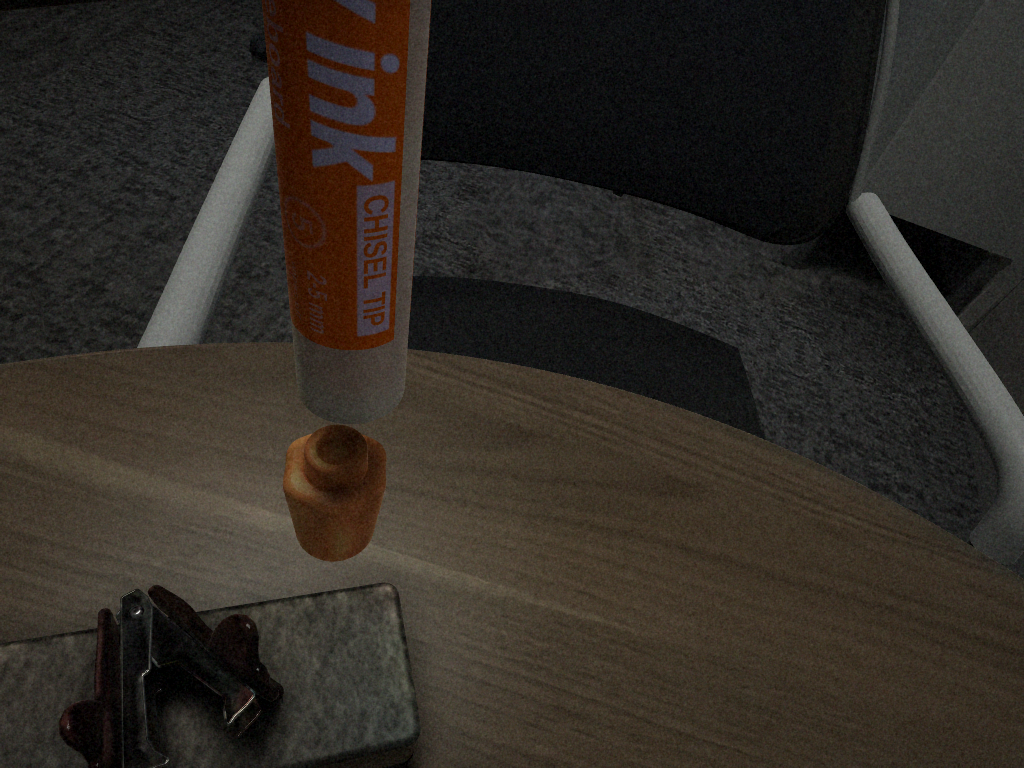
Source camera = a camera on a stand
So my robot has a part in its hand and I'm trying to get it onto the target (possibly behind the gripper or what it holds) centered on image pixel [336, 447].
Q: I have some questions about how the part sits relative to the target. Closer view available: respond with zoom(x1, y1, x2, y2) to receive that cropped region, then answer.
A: zoom(130, 200, 520, 590)
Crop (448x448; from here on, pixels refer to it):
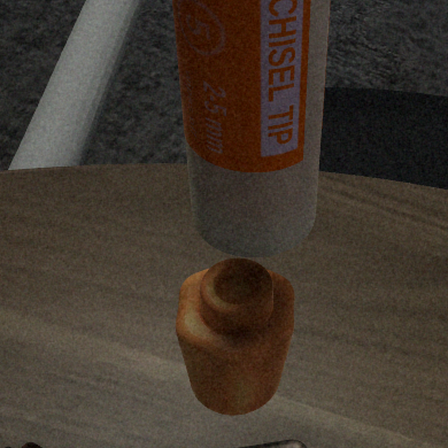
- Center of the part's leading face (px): x=255, y=213
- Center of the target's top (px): x=237, y=284
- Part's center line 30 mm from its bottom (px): x=252, y=39
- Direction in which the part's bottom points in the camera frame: [-0.16, 0.70, 0.70]
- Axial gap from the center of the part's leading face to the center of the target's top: 11.2 mm
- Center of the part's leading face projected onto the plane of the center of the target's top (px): x=253, y=258
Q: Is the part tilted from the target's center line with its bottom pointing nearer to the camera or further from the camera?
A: Nearer
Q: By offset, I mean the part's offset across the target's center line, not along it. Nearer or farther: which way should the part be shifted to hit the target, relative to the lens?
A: Nearer
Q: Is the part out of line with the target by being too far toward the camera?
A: No
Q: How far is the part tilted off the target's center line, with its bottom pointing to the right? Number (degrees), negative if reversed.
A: 2
